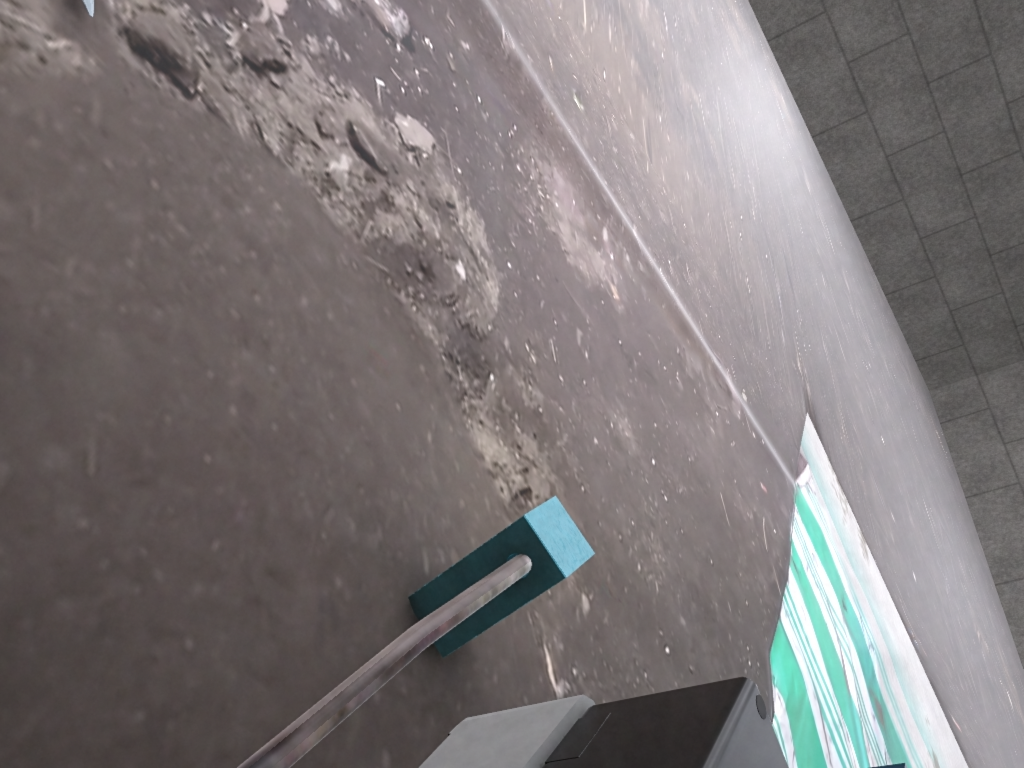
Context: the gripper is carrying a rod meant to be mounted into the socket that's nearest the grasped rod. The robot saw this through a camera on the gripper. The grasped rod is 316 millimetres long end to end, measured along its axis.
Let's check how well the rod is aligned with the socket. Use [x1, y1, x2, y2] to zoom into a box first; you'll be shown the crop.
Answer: [490, 520, 590, 620]
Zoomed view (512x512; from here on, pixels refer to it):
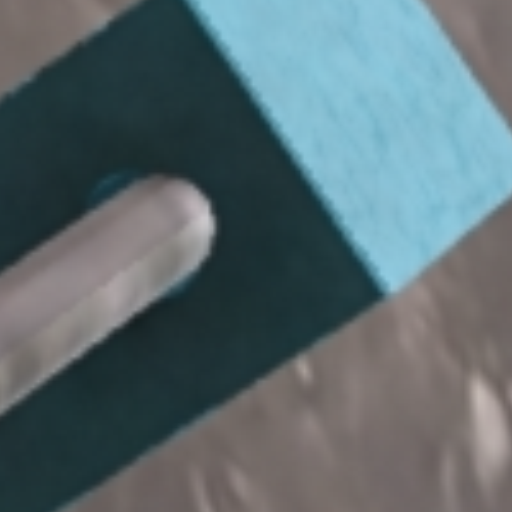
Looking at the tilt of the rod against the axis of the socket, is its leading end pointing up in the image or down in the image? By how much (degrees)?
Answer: Up, 1°
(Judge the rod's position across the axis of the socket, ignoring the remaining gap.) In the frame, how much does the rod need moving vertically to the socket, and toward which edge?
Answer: 4.4 mm, toward the bottom edge
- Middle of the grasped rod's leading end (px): (178, 215)
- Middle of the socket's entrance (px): (142, 235)
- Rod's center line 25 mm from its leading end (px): (32, 325)
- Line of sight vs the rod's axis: 30°
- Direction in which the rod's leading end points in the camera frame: [0.41, -0.13, 0.90]
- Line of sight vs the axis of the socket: 30°
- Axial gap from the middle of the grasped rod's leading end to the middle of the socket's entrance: 7.0 mm
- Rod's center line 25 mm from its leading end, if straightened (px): (32, 321)
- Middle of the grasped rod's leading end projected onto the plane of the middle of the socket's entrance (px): (215, 188)
